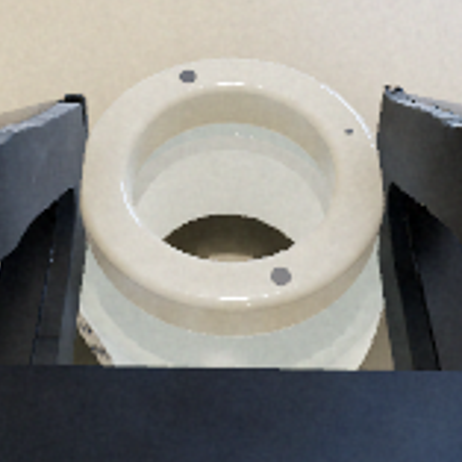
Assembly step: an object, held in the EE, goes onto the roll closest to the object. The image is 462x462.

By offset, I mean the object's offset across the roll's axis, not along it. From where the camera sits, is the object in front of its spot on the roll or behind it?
behind
